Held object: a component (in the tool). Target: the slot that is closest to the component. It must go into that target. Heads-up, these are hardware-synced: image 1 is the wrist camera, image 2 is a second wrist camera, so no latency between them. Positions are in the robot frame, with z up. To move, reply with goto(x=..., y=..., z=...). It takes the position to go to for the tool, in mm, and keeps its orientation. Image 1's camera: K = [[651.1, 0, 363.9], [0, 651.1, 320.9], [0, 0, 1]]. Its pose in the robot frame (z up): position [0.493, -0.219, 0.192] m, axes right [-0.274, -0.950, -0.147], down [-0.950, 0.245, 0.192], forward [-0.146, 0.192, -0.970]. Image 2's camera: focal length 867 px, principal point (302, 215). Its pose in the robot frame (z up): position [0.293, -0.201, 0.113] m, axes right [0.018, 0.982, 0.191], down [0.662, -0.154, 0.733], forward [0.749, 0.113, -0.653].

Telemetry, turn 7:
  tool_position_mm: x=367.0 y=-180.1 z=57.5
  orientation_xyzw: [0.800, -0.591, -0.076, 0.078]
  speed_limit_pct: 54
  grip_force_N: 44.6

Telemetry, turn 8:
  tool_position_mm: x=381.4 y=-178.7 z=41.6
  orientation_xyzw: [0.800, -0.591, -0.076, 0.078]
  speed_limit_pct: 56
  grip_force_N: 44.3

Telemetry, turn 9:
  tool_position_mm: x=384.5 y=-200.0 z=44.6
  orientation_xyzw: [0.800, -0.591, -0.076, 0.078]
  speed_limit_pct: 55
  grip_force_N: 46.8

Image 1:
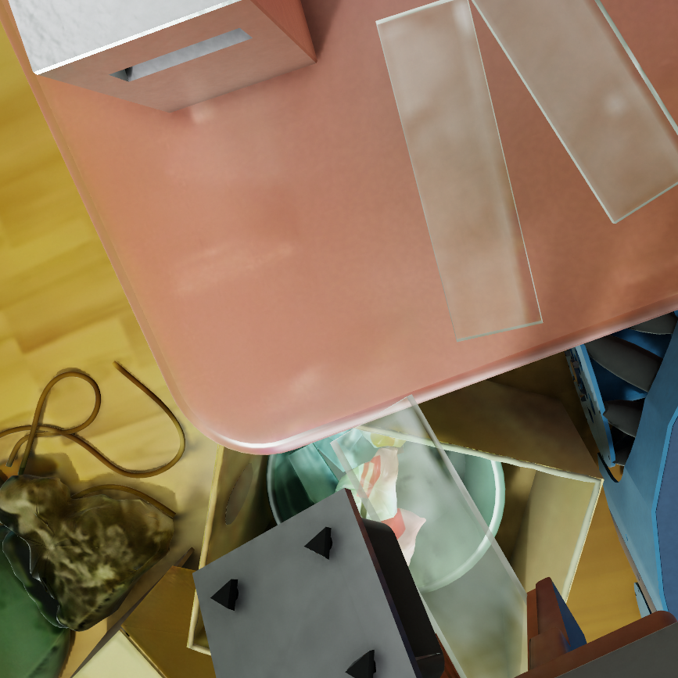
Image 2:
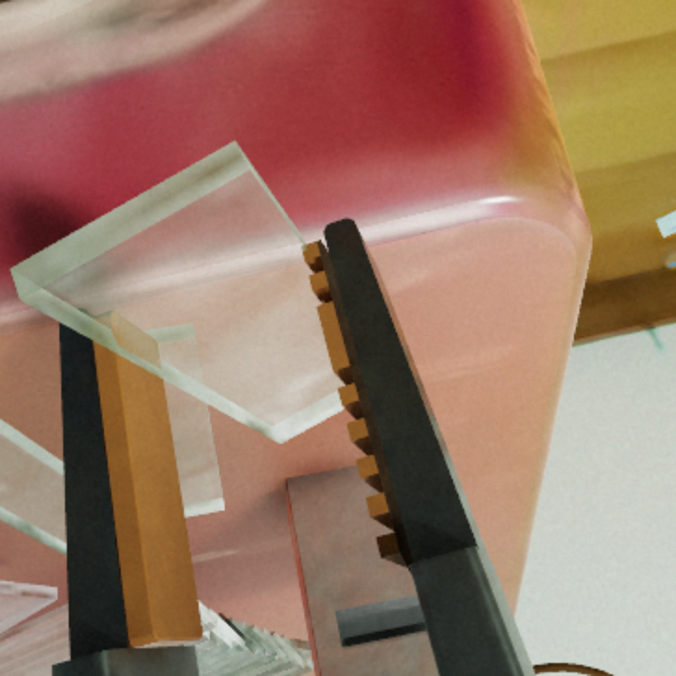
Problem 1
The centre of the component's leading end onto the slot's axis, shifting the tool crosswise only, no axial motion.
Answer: goto(x=384.5, y=-185.2, z=58.5)

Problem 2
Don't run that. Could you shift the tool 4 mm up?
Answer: goto(x=384.5, y=-200.0, z=48.6)
